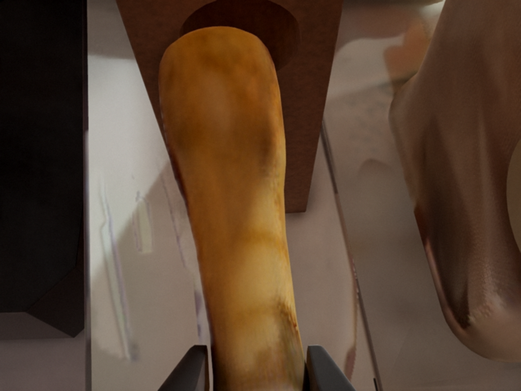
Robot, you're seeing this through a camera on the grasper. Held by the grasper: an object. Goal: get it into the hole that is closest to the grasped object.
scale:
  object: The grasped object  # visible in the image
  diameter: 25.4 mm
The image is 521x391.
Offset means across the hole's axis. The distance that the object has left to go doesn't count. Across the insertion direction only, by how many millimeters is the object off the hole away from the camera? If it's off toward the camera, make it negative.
-13.4 mm
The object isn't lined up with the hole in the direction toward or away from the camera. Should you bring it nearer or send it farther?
Farther
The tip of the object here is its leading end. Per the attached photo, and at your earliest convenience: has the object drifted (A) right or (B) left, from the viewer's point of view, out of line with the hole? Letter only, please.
B
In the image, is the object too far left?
Yes
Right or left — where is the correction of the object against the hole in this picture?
Right
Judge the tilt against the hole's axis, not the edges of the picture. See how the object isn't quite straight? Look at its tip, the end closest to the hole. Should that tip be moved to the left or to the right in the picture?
Right
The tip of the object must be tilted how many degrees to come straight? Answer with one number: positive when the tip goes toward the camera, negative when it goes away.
-16.1°
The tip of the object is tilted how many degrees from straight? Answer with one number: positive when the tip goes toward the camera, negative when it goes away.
+16.1°
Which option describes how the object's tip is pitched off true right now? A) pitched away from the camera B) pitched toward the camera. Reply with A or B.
B
